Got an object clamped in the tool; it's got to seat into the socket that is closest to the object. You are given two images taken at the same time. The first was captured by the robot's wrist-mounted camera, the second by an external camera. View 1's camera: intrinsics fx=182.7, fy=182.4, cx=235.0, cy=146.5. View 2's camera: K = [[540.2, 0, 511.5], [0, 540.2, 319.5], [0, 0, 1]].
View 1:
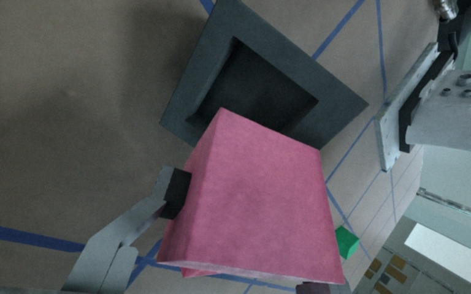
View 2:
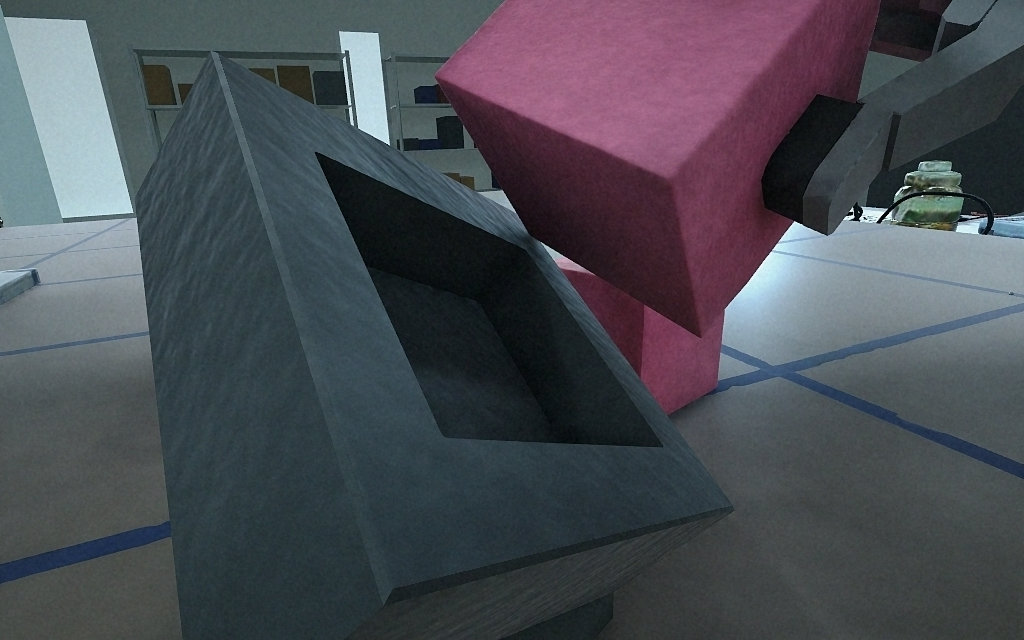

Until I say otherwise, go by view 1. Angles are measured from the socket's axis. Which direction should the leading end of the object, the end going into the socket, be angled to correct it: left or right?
right

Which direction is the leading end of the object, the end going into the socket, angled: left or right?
left

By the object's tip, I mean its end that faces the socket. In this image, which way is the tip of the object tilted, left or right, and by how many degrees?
Left, 13 degrees

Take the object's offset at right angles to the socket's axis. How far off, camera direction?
20.3 mm too far from the camera.

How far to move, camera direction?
20.3 mm toward the camera.

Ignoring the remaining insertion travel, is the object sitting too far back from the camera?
Yes.

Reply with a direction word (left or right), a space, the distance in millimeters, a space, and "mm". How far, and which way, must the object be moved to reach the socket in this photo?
left 10.1 mm

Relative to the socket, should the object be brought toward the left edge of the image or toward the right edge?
It should be brought toward the left edge.

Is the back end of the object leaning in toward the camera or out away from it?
away

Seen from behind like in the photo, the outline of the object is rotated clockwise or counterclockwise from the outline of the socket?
counterclockwise

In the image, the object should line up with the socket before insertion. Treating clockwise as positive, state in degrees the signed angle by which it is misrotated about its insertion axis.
-3°
